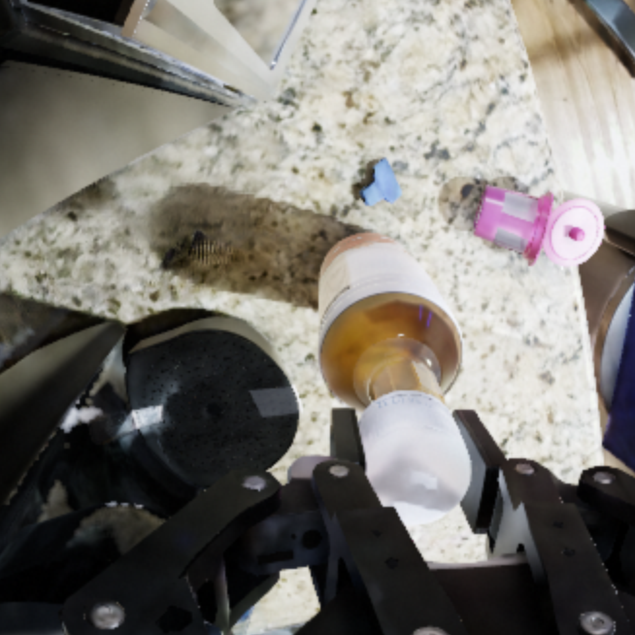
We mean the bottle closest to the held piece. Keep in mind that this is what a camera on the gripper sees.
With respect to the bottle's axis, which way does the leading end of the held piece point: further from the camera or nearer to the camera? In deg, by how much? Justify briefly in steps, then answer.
If it were straight, the held piece would be seen about 32° from end-on
It's seen about 26° from end-on
Its back end leans 32 - 26 = 6° nearer to the camera, so its leading end points further from the camera
So: 6° further
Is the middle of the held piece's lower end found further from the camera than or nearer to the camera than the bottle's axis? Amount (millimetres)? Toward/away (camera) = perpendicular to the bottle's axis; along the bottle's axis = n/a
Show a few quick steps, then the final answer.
Leading end at (405, 438), bottle at (414, 417)
Gap along the axis ≈ 34.9 mm
Pushed straight on, it lands at (392, 387)
Its miss has a component of 34.6 px nearer to the camera
Scale that way ≈ 2.49 px/mm
Offset = 34.6 / 2.49 = 13.9 mm
So: 13.9 mm nearer
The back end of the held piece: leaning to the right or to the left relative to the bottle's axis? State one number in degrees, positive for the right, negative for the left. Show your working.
Leading end at (405, 438)
20 mm back along its center line: (412, 471)
If it were straight, that would be at (415, 477)
The difference has a component of 1.5 px to the left
At about 3.82 px/mm, that's 1.5 / 3.82 = 0.4 mm
Its back end leans asin(0.4 / 20) = 1° that way, so its leading end points to the right
So: -1
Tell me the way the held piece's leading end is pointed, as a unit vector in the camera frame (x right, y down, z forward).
[0.02, -0.26, 0.96]
